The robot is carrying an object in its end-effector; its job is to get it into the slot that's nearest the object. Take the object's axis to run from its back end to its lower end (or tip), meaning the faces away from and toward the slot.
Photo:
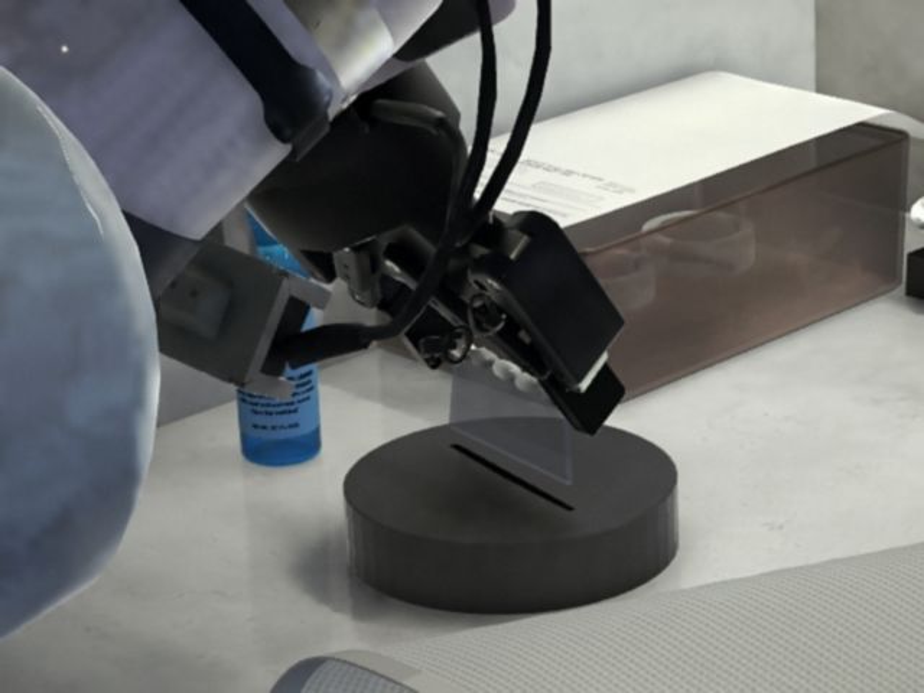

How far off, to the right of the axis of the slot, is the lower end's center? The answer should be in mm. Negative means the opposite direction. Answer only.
0.0
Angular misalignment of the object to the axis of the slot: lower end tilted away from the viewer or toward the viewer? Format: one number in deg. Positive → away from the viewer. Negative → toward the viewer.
-2
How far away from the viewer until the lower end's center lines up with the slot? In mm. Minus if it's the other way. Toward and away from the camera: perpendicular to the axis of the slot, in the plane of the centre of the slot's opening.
-0.5
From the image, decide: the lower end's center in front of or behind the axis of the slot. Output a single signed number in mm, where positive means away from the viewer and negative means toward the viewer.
0.5
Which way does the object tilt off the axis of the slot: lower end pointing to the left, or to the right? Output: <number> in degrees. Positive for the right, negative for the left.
-1
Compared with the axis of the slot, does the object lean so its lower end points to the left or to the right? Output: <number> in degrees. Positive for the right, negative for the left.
-1
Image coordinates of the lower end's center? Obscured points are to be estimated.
(508, 455)
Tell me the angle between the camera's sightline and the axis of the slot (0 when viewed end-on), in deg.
67
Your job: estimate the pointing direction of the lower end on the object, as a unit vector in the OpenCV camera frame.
[0.03, 0.95, 0.31]
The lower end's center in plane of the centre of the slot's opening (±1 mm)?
no
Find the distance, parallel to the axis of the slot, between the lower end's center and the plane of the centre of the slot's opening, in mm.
7.9 mm
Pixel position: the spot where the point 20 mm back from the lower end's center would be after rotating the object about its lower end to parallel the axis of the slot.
(506, 402)
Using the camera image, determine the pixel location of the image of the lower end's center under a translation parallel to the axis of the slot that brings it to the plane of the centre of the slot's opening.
(509, 476)
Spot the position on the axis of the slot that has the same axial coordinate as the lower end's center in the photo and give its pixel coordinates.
(509, 456)
